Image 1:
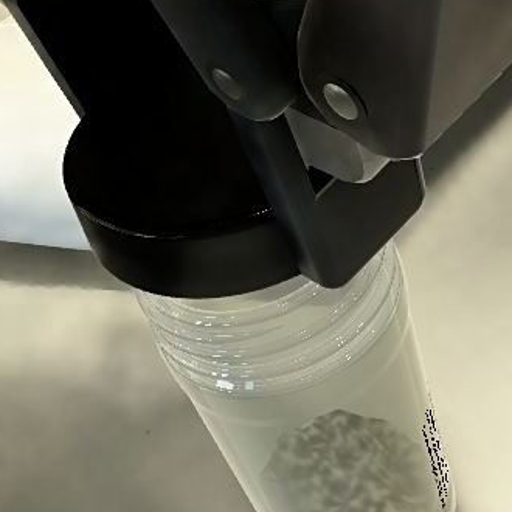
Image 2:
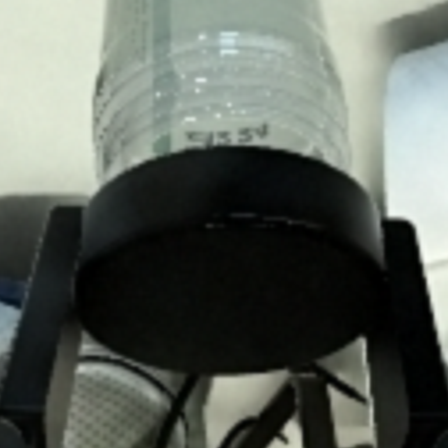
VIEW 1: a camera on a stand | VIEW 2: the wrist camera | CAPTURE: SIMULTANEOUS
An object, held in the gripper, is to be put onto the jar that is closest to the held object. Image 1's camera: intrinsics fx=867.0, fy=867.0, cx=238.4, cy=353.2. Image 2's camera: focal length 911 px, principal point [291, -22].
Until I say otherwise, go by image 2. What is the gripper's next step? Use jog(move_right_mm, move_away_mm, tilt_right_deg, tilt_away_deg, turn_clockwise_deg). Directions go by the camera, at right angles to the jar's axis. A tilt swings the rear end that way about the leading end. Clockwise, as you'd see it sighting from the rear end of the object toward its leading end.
jog(-0.3, 0.1, 3, -4, 0)
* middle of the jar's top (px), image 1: [247, 227]
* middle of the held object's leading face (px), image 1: [231, 190]
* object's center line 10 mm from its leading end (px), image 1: [217, 140]
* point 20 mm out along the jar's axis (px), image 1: [210, 134]
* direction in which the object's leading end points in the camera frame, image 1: [0.21, 0.64, 0.74]
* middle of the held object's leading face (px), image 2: [231, 235]
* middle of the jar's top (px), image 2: [226, 194]
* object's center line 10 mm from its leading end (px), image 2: [231, 290]
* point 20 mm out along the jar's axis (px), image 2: [233, 296]
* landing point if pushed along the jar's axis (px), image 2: [228, 194]
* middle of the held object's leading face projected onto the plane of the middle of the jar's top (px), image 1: [246, 227]
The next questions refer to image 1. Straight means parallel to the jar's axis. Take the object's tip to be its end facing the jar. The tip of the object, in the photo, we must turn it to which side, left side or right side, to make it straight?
right
